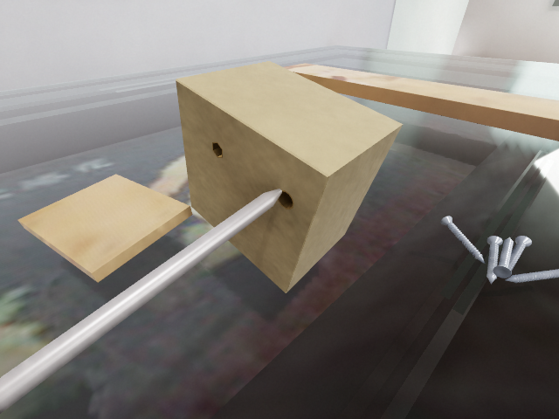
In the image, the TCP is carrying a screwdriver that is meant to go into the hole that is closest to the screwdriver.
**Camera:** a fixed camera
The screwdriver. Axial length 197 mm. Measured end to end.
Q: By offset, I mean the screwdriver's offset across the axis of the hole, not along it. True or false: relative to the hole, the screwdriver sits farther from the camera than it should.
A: False
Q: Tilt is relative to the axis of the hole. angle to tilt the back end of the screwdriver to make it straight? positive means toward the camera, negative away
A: +3°
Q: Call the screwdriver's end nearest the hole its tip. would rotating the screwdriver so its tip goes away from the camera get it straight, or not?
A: yes
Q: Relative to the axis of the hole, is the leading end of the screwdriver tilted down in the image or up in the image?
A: Up
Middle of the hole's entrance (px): (285,199)
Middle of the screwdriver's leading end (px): (280,191)
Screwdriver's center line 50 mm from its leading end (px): (132,298)
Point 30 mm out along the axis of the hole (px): (212,249)
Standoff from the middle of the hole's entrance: 0.9 mm
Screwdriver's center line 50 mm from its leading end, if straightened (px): (125,289)
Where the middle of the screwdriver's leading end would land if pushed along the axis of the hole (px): (281,189)
